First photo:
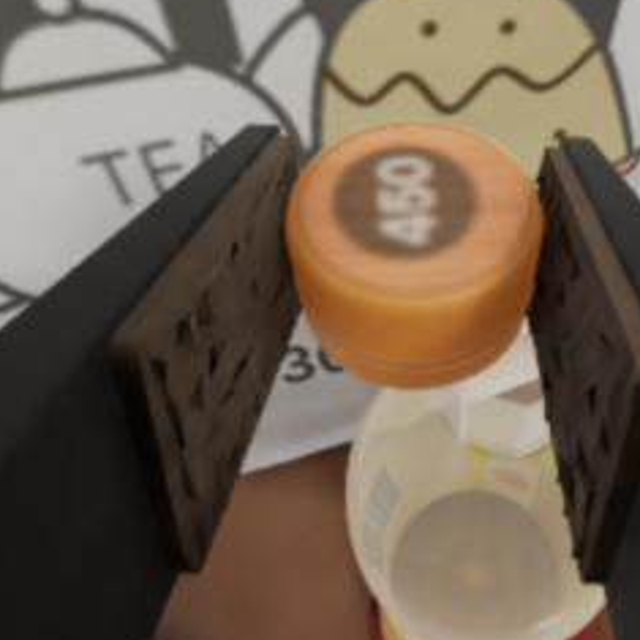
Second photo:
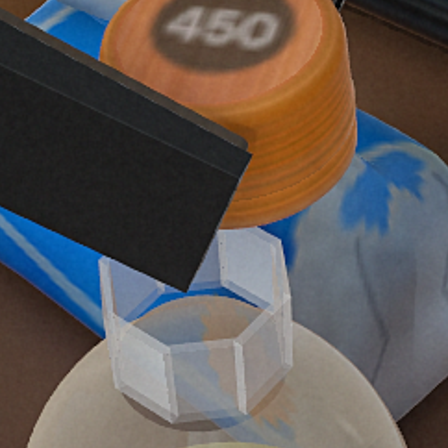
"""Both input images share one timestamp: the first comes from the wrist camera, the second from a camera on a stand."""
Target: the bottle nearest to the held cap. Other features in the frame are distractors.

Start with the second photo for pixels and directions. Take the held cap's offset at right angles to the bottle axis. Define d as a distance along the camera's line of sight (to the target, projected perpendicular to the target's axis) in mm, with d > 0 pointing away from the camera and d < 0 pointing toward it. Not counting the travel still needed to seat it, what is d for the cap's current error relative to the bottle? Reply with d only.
13
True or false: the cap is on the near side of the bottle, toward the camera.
False
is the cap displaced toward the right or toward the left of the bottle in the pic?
toward the right
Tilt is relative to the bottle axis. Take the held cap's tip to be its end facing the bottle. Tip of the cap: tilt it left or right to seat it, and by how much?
Left by 4.2°
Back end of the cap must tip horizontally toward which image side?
Right
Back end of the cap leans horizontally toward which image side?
Left
